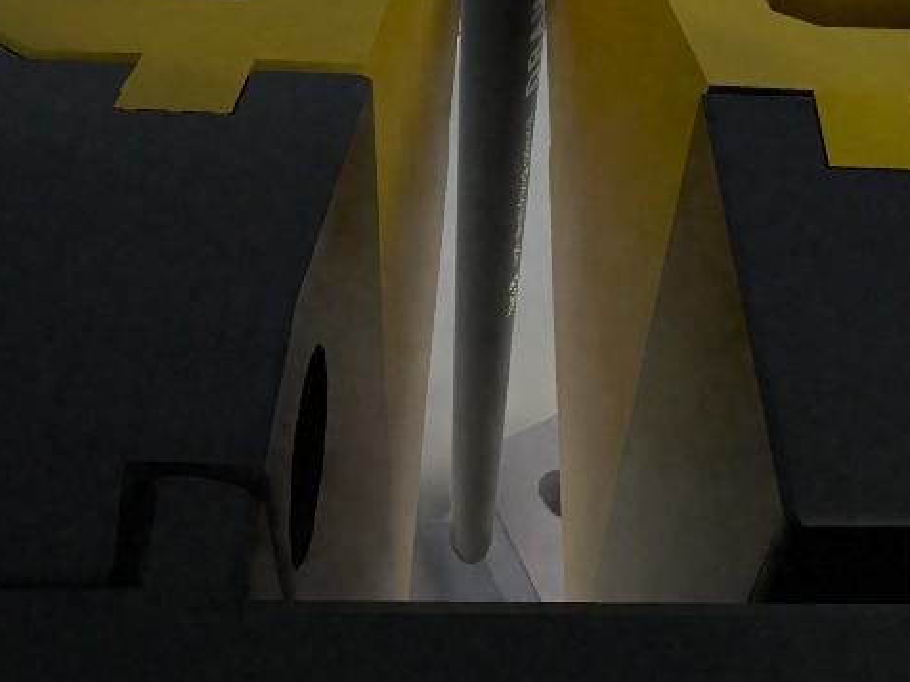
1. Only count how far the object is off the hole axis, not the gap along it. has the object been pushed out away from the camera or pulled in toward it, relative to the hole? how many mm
pulled in toward the camera, 14.1 mm
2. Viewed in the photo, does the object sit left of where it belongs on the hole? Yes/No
Yes
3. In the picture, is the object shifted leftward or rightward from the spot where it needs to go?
It's shifted leftward.
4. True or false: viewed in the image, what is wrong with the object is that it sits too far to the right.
False
